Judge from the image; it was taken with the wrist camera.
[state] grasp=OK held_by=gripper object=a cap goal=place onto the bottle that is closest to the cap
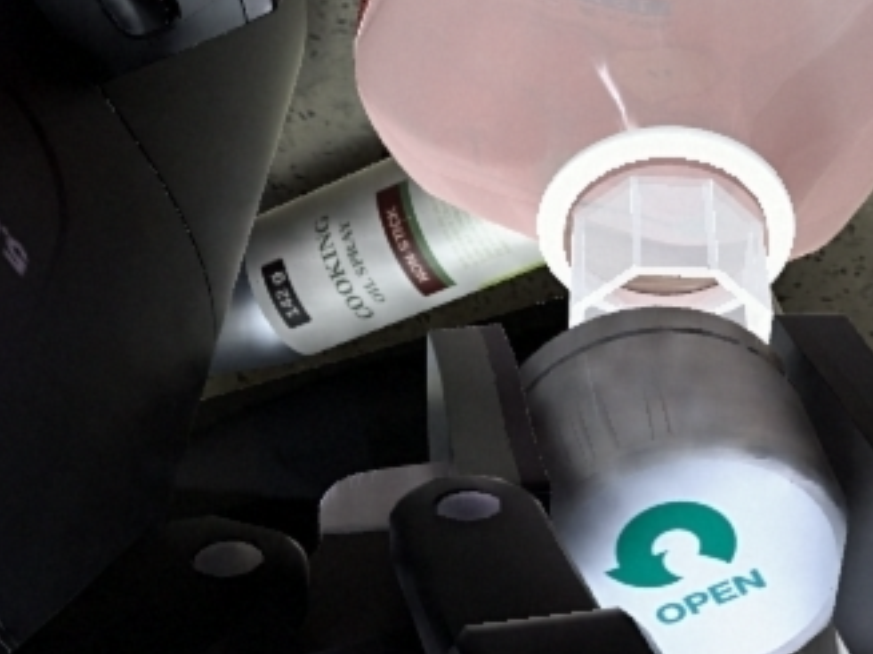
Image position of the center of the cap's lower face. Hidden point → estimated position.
(644, 434)
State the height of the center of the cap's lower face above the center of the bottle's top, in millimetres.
29.7
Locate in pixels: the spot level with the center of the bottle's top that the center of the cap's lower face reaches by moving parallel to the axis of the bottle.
(637, 246)
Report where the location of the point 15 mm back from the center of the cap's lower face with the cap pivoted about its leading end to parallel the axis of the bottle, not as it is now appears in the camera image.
(649, 550)
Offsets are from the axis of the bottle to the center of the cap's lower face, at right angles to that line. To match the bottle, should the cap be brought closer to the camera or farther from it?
Farther
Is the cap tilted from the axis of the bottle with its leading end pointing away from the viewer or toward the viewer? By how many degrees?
9° away
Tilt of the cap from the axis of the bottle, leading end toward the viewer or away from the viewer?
Away
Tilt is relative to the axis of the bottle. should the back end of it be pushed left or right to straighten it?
left
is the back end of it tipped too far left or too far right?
right
